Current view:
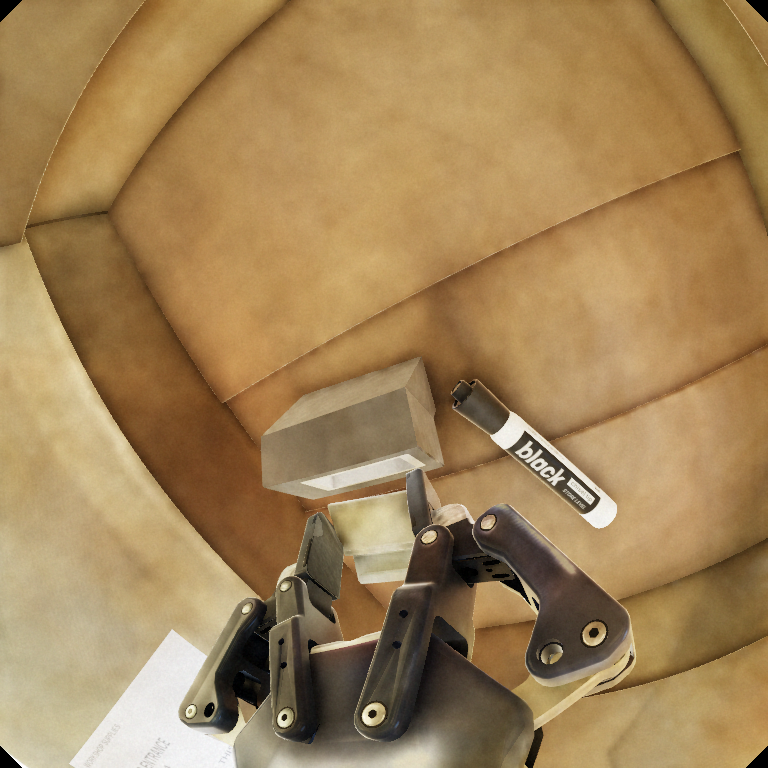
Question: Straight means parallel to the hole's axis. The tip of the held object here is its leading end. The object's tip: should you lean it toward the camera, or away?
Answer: away
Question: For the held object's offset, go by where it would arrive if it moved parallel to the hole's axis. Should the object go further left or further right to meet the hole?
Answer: left
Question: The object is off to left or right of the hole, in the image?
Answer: Right
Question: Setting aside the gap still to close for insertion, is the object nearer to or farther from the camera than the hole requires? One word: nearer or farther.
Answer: farther
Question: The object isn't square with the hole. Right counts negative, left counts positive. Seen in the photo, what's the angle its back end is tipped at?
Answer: -2.4°
